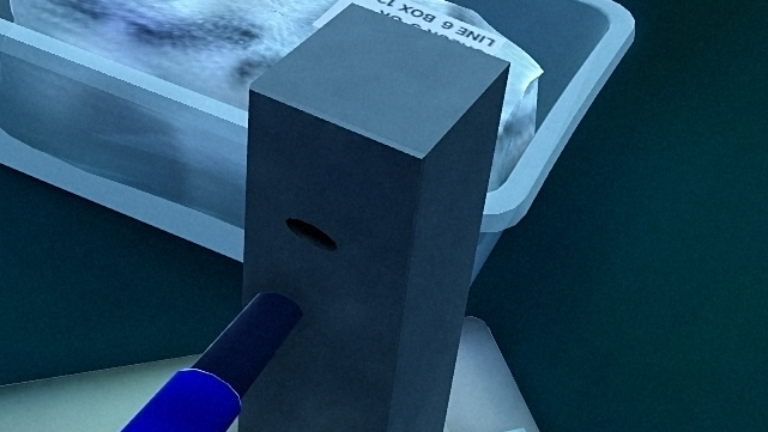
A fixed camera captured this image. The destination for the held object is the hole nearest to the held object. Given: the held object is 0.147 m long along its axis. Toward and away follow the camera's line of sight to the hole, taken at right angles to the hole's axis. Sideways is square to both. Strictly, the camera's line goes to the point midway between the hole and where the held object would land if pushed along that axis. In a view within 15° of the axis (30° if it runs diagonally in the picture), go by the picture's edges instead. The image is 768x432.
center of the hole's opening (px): (311, 234)
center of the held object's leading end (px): (287, 296)
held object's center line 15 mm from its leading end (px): (231, 363)
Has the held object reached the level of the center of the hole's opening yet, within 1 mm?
no
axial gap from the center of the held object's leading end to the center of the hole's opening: 10.2 mm
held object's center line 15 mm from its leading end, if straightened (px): (223, 365)
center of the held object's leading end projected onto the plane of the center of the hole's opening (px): (326, 254)
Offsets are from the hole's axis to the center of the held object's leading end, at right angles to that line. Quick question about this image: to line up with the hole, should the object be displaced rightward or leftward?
It should be displaced leftward.
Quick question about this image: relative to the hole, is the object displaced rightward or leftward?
It's displaced rightward.
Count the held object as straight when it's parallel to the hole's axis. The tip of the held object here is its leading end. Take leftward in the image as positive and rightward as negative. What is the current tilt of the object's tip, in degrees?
2°
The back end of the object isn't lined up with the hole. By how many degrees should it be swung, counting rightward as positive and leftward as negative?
-2°
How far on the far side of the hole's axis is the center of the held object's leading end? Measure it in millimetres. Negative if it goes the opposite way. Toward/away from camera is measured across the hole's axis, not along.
1.0
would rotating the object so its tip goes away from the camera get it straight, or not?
no
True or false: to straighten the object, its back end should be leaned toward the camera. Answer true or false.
false
